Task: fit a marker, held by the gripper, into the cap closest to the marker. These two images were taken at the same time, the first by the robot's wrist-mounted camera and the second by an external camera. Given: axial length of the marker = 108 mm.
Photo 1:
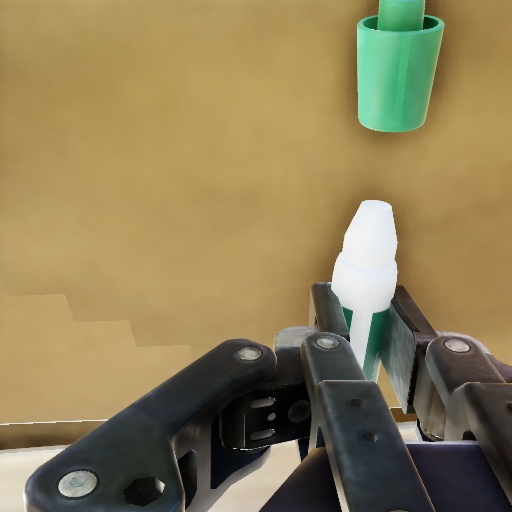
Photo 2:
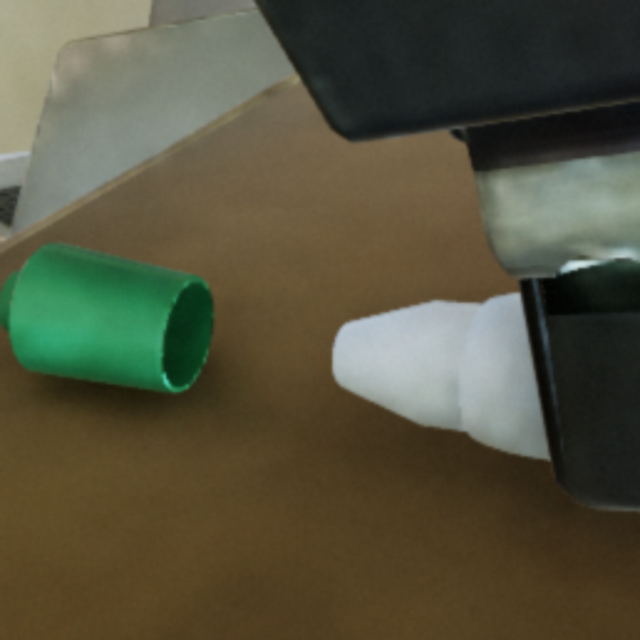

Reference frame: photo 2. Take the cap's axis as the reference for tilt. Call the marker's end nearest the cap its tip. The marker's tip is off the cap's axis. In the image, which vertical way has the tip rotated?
Down
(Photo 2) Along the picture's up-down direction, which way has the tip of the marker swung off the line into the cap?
Downward
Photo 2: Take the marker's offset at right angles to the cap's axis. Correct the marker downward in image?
Yes
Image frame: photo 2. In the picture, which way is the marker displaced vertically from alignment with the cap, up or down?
Up
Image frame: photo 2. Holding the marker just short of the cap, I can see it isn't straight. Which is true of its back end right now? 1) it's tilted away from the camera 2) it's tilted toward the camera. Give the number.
2
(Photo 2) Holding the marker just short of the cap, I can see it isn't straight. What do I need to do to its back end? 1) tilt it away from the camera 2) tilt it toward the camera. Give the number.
1
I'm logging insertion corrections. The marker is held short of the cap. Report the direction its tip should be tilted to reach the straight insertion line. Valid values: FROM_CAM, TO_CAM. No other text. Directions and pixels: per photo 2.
TO_CAM
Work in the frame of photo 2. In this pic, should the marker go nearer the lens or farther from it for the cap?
Farther
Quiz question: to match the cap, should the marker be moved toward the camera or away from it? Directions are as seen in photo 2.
Away from it
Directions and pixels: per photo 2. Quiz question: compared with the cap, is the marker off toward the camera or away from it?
Toward it
